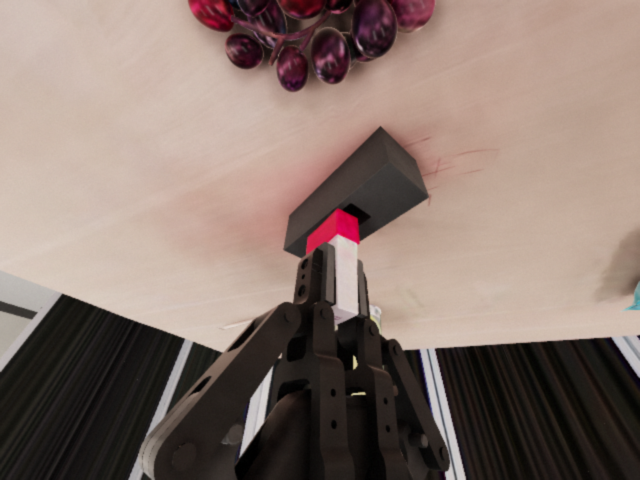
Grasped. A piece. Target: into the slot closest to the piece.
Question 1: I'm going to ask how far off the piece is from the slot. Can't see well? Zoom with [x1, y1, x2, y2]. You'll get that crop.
[270, 170, 390, 290]
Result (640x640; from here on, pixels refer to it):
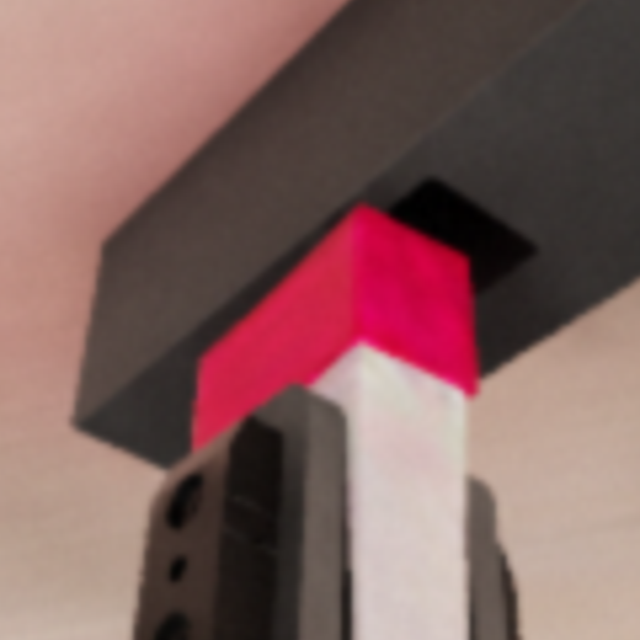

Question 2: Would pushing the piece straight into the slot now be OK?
No. Turn the piece 5.5° clockwise, as seen from its back end. Shift the piece 7 mm to the right. Then push it straight in.
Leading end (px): (327, 312)
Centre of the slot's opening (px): (378, 295)
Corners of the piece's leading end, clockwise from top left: (197, 360), (360, 200), (473, 259), (301, 404)
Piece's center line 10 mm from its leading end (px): (326, 372)
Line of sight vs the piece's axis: 49.3°
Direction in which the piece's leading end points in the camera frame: [0.05, -0.79, 0.61]
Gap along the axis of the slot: 3 mm
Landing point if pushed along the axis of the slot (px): (328, 295)
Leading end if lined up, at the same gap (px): (378, 312)
